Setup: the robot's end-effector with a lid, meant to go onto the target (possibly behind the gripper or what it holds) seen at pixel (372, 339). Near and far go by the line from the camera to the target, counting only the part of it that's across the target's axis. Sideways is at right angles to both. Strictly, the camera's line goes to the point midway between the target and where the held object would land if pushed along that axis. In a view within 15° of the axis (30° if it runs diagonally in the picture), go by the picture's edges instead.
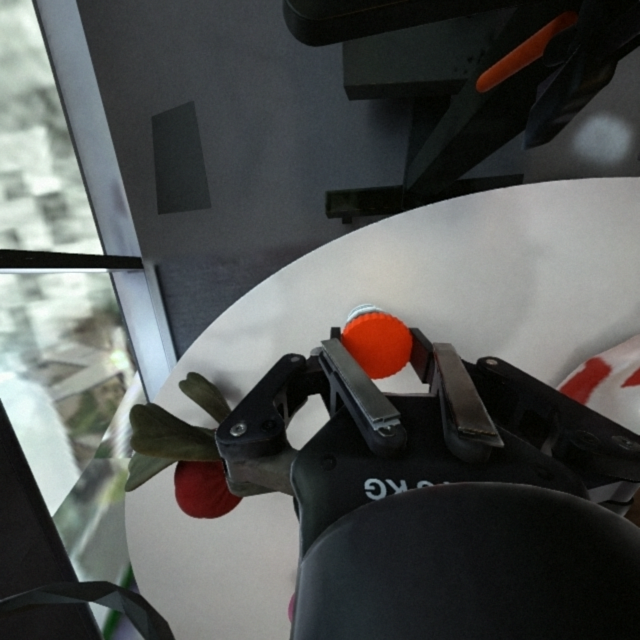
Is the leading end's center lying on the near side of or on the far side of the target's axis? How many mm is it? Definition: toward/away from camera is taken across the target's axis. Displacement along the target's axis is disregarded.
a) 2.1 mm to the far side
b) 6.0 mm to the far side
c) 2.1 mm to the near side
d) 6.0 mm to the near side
a

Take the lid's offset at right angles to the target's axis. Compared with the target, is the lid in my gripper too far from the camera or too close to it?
It's too far from the camera.

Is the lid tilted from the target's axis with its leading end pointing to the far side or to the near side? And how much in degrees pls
13 degrees to the near side
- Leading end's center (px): (374, 345)
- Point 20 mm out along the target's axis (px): (375, 348)
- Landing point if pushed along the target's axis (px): (373, 342)
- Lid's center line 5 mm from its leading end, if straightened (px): (374, 347)
